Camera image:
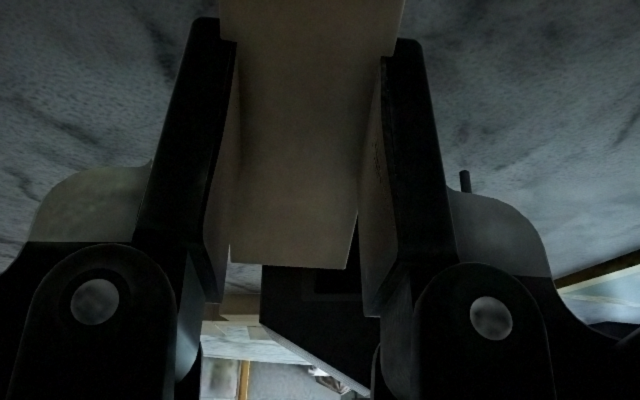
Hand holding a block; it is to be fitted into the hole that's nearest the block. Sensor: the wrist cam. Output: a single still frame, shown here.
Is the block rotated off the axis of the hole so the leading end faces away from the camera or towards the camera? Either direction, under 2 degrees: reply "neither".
towards
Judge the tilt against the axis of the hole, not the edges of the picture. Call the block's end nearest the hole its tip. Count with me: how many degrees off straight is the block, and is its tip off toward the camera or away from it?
23 degrees, toward the camera.
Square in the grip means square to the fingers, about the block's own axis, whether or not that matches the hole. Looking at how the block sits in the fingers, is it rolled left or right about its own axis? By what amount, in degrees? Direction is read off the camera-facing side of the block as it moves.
0 degrees
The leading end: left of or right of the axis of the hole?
left
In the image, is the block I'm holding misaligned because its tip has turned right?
No
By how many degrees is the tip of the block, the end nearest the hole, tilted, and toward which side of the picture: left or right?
6° to the left
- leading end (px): [289, 241]
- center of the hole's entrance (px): [368, 259]
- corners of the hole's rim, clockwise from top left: [314, 227], [419, 226], [426, 293], [313, 293]
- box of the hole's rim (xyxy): [313, 226, 426, 293]
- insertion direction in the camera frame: [0.01, 0.42, 0.91]
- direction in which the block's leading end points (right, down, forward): [-0.10, 0.73, 0.68]
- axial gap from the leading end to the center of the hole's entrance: 10.8 mm
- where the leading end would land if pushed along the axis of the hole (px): [293, 256]
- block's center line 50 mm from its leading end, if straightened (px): [259, 103]
